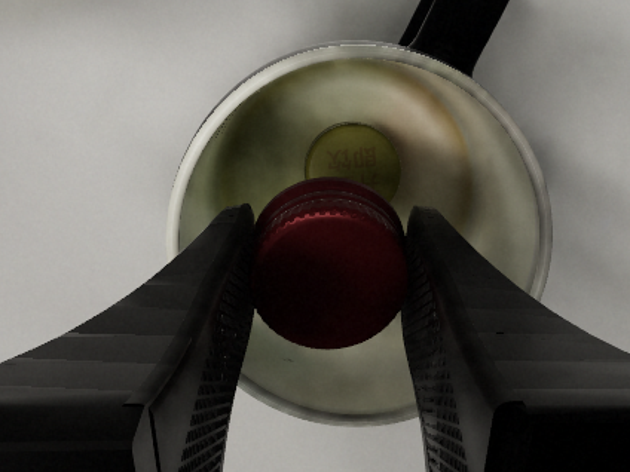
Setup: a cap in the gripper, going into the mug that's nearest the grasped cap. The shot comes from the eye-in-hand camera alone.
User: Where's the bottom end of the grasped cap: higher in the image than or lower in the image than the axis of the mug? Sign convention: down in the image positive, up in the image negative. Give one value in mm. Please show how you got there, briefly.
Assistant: Leading end at (328, 248), mug at (363, 241)
Gap along the axis ≈ 5.1 mm
Pushed straight in, it lands at (328, 242)
Its miss has a component of 0.5 px down in the image
Scale that way ≈ 4.76 px/mm
Offset = 0.5 / 4.76 = 0.1 mm
So: 0.1
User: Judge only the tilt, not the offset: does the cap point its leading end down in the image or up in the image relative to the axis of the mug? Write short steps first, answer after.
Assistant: Leading end at (328, 248)
10 mm back along its center line: (329, 274)
If it were straight, that would be at (328, 262)
The difference has a component of 12.9 px down in the image
At about 5.38 px/mm, that's 12.9 / 5.38 = 2.4 mm
Its rear end leans asin(2.4 / 10) = 14° that way, so its leading end points up in the image
So: up
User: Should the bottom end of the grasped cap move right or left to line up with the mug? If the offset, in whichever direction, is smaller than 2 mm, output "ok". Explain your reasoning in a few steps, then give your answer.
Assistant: Leading end at (328, 248), mug at (363, 241)
Gap along the axis ≈ 5.1 mm
Pushed straight in, it lands at (328, 242)
Its miss has a component of 34.4 px left
Scale that way ≈ 4.84 px/mm
Offset = 34.4 / 4.84 = 7.1 mm
So: right
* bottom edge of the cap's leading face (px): (328, 314)
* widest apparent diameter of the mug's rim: 366 px
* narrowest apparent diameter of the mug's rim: 357 px
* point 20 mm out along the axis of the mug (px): (369, 268)
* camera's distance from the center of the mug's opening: 12.9 cm
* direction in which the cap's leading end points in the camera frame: [-0.06, -0.32, 0.95]
